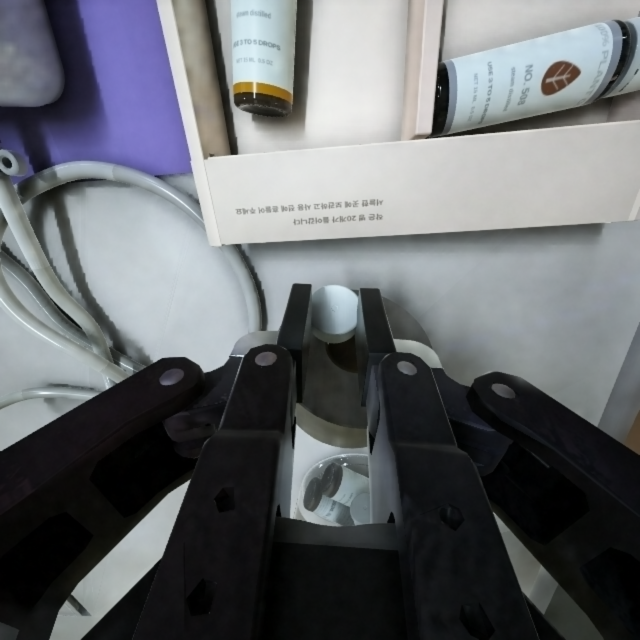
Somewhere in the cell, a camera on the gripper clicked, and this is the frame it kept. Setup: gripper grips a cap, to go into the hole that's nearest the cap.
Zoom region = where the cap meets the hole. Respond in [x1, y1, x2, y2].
[220, 230, 420, 430]
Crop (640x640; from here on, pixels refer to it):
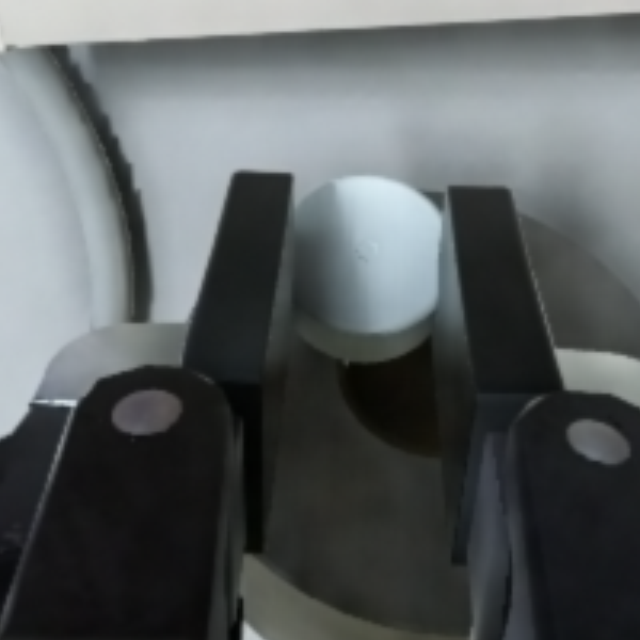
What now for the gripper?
Tilt the cap's back end 14.7° away from the viewer, pivoting on its leading end. Shift the cap 11.5 mm to the right and 1.5 mm toward the viewer. Then guide it straight in.
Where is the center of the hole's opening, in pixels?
(431, 372)
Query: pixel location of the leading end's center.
(363, 283)
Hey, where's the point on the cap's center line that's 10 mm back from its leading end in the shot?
(367, 250)
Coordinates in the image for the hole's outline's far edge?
(444, 304)
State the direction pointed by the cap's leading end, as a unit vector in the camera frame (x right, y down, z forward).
[0.00, 0.39, 0.92]
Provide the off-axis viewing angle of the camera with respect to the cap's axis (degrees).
23.7°
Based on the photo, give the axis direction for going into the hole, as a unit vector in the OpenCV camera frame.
[-0.05, 0.61, 0.79]
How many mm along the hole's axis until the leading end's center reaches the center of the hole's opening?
14.5 mm
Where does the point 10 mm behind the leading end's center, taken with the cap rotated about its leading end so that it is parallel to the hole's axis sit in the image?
(371, 233)
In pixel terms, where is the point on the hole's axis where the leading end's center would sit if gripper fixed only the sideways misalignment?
(449, 311)
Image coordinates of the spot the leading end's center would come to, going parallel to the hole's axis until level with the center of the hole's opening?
(354, 345)
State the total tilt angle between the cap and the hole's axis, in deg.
14.7°
